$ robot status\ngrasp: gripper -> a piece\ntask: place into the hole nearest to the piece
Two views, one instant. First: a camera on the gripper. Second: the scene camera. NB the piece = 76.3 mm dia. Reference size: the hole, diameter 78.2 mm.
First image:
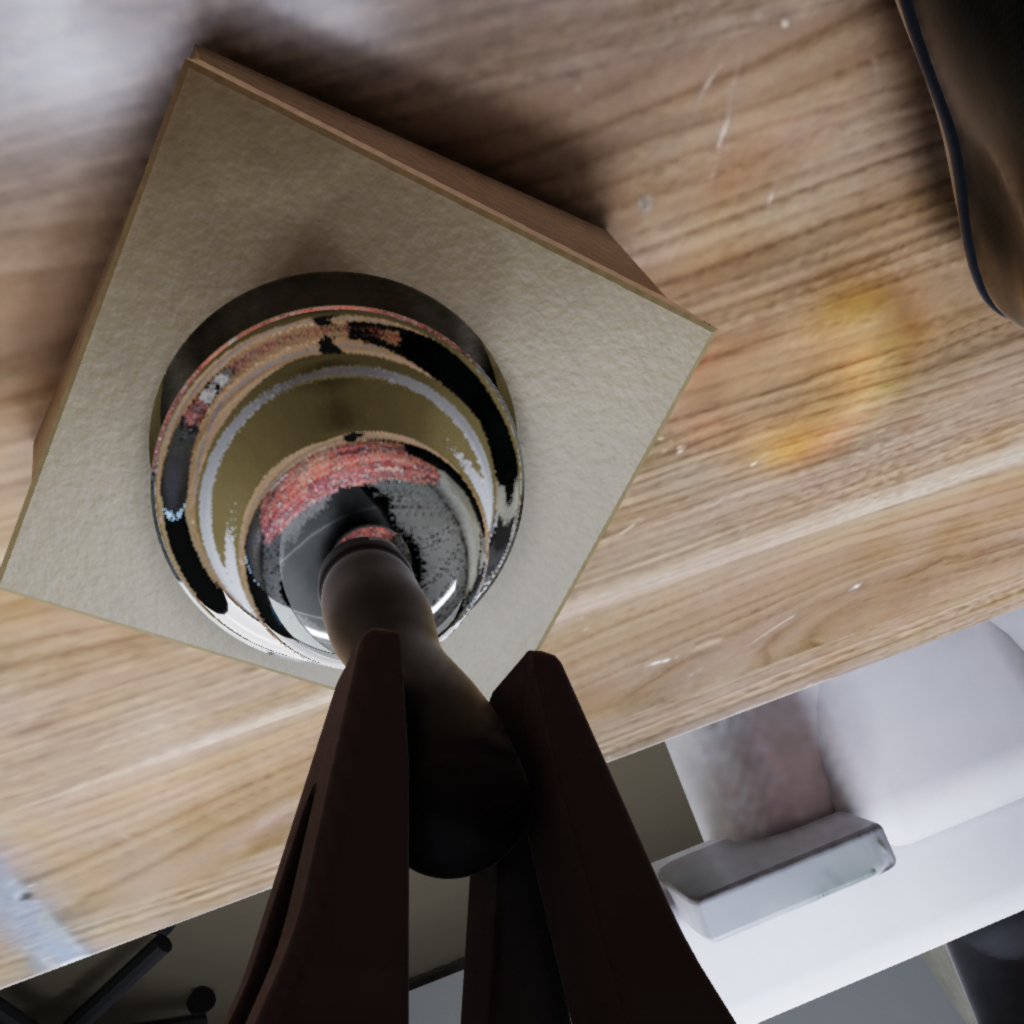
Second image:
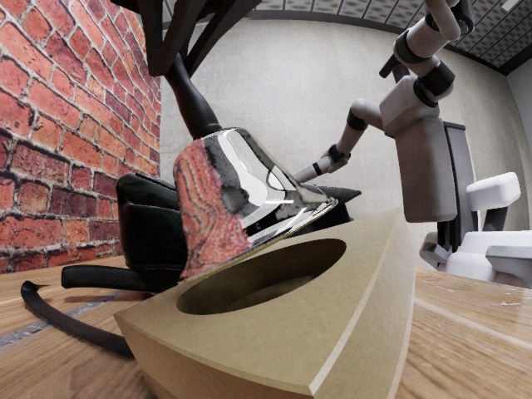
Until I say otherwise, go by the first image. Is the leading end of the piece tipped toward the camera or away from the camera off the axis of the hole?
Away
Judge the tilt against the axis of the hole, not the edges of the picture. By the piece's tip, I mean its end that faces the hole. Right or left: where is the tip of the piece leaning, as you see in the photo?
left
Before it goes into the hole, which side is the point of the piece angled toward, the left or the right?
It's angled toward the left.
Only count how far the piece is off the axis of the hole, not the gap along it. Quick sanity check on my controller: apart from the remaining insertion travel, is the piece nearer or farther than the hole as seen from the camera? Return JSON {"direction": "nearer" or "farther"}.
{"direction": "farther"}
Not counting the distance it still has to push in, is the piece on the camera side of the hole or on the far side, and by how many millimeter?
On the far side, 4.1 mm.
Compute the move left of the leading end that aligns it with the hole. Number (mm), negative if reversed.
0.1
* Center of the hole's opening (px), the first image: (340,454)
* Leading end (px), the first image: (345,491)
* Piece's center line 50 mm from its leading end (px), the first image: (369,564)
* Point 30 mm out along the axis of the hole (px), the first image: (347,509)
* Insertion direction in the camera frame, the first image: [-0.20, -0.40, 0.90]
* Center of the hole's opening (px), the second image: (259,271)
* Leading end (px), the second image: (259,245)
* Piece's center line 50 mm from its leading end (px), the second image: (210,148)
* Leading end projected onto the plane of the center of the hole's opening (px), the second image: (268,268)
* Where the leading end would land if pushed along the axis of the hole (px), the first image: (342,472)
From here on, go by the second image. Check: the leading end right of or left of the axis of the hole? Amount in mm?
Right, 4.0 mm
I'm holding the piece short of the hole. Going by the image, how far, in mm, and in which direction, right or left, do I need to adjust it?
4.0 mm, left
